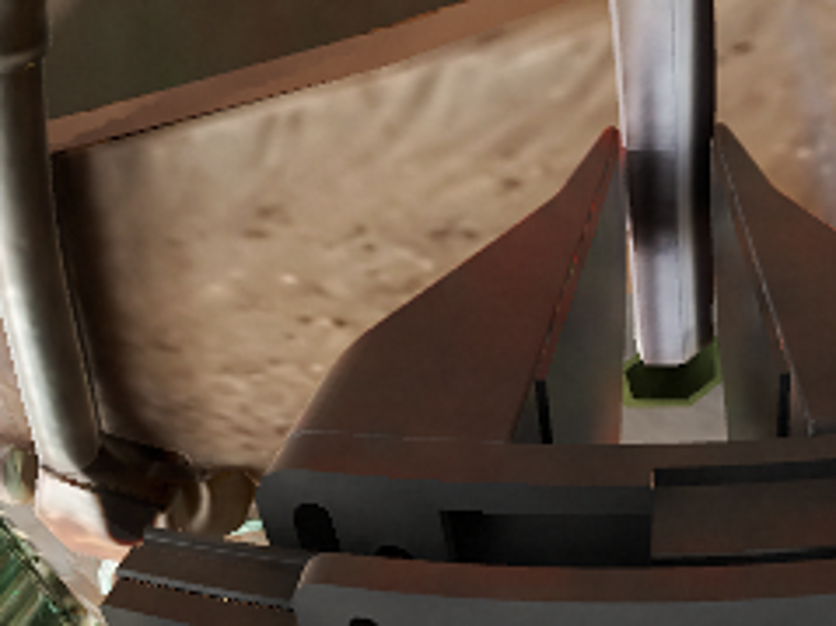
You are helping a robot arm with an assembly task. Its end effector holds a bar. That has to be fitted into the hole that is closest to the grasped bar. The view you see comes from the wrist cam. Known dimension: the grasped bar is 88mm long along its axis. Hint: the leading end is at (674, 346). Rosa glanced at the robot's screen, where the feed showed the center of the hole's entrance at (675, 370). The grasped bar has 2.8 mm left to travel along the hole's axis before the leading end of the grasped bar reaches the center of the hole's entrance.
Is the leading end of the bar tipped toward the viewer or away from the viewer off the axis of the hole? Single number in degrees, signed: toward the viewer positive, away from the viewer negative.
-4
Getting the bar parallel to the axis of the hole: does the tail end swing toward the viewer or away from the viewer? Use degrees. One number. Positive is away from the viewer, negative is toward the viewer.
4
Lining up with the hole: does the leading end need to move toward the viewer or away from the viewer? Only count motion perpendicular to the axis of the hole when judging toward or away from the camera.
toward
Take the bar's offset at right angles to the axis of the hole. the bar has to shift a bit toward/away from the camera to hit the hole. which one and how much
toward, 3.4 mm
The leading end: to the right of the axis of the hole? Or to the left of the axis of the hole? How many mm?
0.1 mm right
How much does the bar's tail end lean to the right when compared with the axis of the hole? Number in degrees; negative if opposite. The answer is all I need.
0
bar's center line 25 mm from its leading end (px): (670, 245)
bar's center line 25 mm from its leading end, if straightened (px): (671, 239)
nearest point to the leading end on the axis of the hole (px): (674, 360)
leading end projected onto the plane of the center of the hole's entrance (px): (675, 357)
